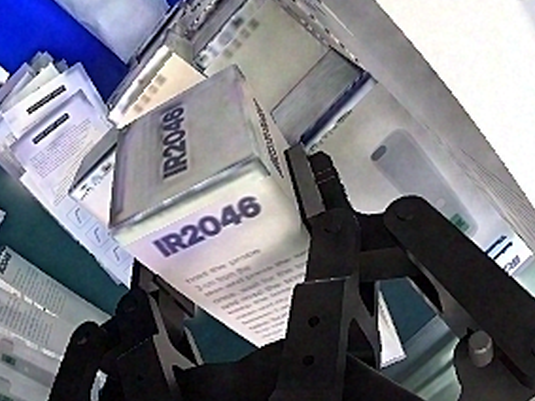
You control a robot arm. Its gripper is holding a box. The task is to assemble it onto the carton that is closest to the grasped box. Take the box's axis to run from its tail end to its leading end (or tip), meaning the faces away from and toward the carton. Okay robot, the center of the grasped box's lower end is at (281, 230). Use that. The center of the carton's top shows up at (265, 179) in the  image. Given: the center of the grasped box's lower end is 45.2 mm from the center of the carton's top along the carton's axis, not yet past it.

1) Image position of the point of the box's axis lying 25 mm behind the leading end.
(293, 276)
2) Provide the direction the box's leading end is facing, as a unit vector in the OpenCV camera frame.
[-0.18, -0.64, 0.75]
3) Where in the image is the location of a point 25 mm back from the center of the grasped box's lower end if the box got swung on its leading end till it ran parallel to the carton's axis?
(292, 265)
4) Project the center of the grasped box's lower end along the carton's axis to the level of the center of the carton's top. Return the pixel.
(266, 183)
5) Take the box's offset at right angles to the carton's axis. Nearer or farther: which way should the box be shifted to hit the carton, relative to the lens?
Nearer
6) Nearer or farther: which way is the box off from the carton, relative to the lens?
Farther
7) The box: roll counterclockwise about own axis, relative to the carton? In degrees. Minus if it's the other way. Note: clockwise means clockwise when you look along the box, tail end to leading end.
-19.0
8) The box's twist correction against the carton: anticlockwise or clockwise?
The twist correction is anticlockwise.
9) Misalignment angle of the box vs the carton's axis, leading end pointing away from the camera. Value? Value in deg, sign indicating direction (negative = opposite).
-15.3
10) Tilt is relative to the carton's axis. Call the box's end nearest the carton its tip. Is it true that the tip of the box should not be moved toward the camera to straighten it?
Yes
